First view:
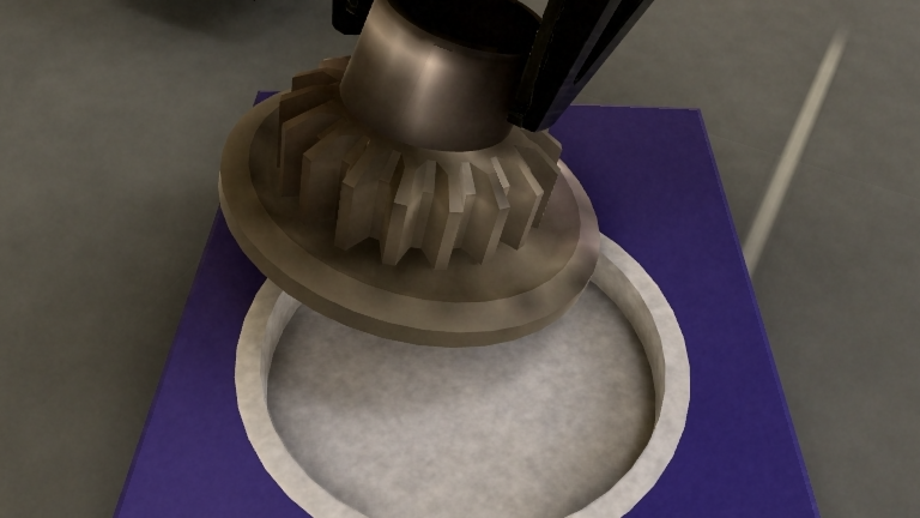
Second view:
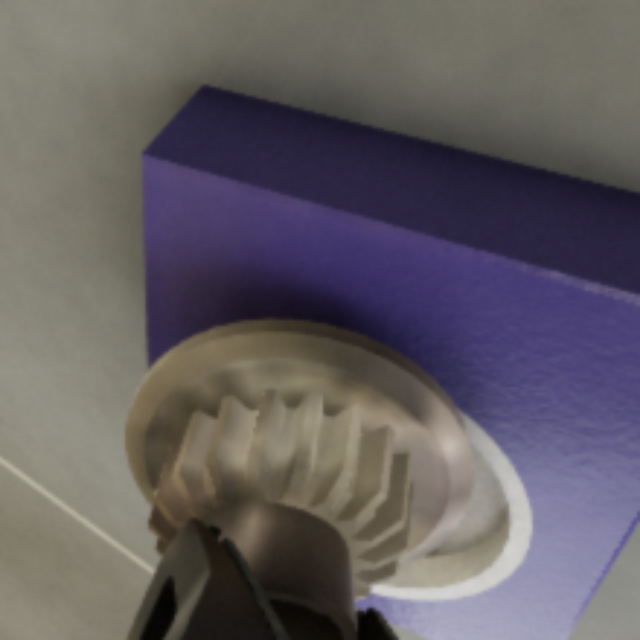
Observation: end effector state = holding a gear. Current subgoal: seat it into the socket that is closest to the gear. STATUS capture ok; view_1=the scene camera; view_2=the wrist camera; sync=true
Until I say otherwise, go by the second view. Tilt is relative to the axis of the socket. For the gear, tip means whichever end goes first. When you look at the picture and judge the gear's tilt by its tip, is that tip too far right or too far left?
The tip is too far left.

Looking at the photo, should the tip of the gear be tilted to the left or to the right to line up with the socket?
To the right.

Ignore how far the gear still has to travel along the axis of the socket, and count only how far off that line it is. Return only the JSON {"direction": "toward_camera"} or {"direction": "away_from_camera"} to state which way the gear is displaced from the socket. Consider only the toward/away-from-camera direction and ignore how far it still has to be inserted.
{"direction": "toward_camera"}

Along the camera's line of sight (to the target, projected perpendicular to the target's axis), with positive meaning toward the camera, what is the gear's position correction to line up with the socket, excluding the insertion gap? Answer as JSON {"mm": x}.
{"mm": -23}

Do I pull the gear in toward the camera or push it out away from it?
Push it out away from the camera, 23 mm.

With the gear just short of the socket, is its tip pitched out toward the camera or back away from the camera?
Back away from the camera

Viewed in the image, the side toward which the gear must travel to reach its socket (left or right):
Right
